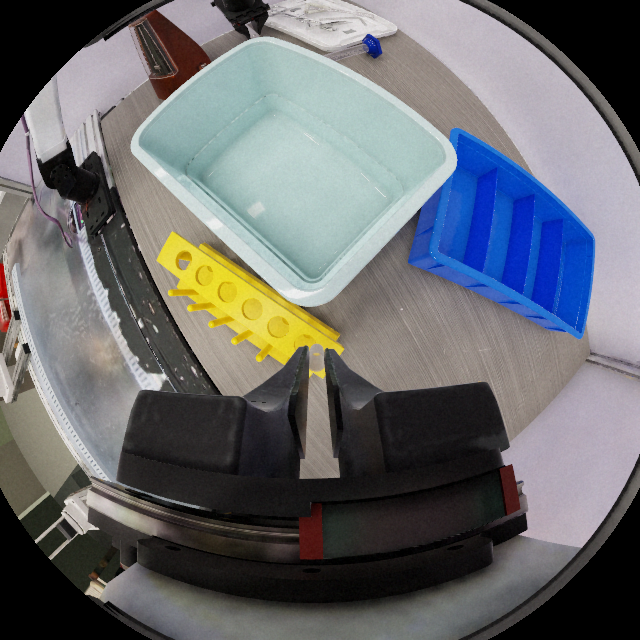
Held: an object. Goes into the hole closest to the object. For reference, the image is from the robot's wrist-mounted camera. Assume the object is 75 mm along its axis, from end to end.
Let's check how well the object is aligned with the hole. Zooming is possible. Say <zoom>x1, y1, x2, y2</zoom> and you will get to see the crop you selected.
<zoom>270, 290, 370, 390</zoom>
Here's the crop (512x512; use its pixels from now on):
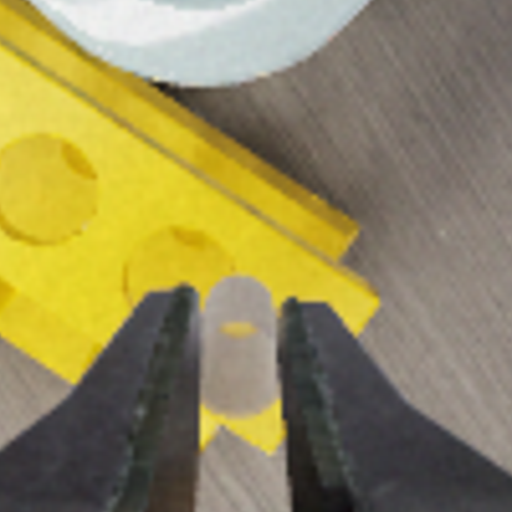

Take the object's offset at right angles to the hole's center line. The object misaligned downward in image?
No

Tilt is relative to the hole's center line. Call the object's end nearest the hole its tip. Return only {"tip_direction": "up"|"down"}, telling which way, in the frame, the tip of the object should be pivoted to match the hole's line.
{"tip_direction": "up"}

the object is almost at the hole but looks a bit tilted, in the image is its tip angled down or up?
its tip is angled down.
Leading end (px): [239, 304]
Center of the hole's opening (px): [179, 283]
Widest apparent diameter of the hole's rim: 113 px
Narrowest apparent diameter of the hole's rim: 109 px
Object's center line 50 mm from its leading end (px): [238, 340]
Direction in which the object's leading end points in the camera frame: [-0.01, 0.02, 1.00]

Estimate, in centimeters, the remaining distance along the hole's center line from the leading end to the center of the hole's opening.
Hard to tell when looking along the axis: roughly 2.2 to 4.8 cm. A side view would help.
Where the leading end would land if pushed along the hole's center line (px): [241, 275]
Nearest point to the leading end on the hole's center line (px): [170, 313]
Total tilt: 8°
